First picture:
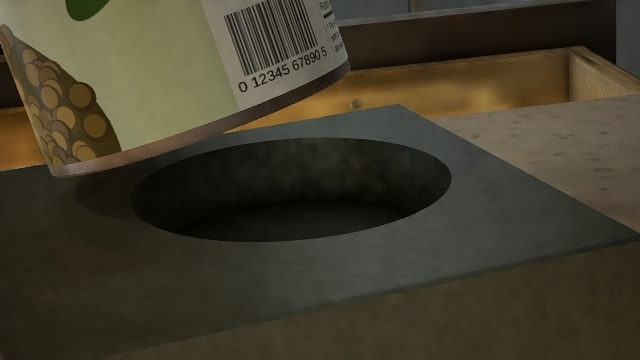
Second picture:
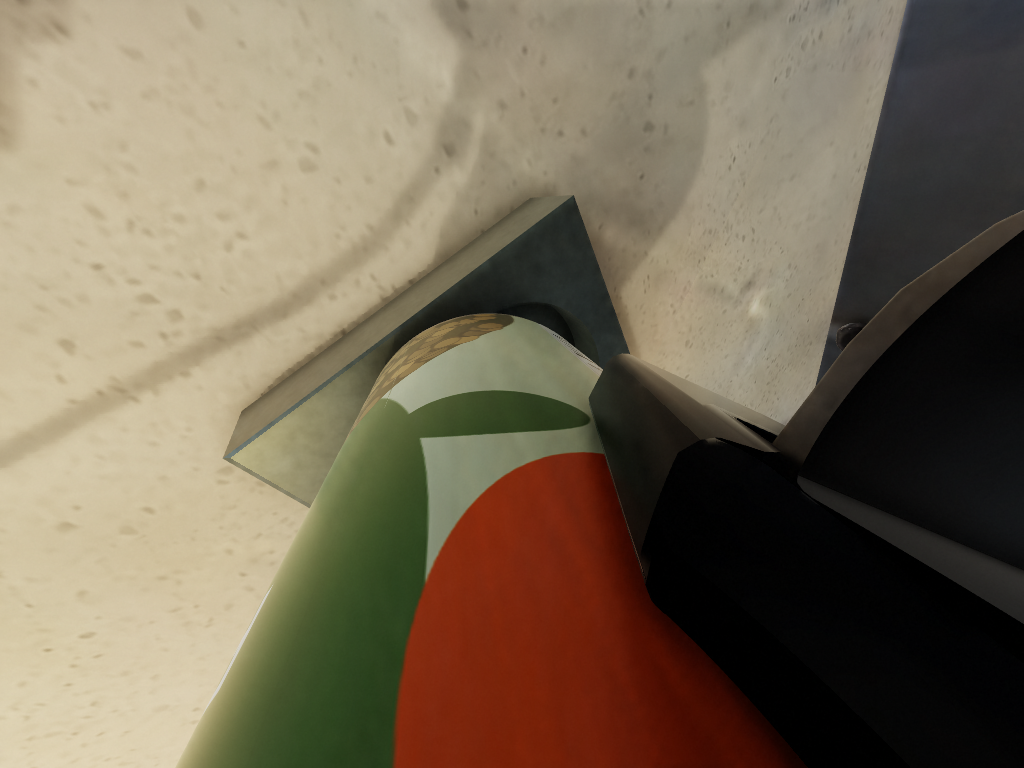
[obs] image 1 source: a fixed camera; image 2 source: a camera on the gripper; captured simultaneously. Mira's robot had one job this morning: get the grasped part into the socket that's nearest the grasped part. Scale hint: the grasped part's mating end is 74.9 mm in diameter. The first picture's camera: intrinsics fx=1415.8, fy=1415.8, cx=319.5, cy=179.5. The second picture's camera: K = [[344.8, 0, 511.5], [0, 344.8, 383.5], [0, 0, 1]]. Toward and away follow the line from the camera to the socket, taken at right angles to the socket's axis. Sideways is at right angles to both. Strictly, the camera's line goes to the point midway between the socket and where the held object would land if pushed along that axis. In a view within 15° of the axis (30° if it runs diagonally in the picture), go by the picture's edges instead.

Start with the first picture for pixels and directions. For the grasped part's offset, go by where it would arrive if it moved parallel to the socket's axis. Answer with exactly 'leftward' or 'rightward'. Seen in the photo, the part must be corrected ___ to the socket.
rightward
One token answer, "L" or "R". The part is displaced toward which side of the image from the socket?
L
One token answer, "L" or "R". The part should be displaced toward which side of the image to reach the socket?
R
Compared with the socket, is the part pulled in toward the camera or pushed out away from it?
Pushed out
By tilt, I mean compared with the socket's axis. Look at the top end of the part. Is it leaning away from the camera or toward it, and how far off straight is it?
Away from the camera, 9 degrees
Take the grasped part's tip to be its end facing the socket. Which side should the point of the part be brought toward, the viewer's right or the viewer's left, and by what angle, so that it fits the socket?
The viewer's left, 15°
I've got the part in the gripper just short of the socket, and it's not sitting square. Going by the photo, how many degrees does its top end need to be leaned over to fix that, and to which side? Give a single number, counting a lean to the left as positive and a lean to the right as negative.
-15°
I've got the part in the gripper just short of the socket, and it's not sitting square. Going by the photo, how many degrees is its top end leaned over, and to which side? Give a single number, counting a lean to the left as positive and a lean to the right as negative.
15°
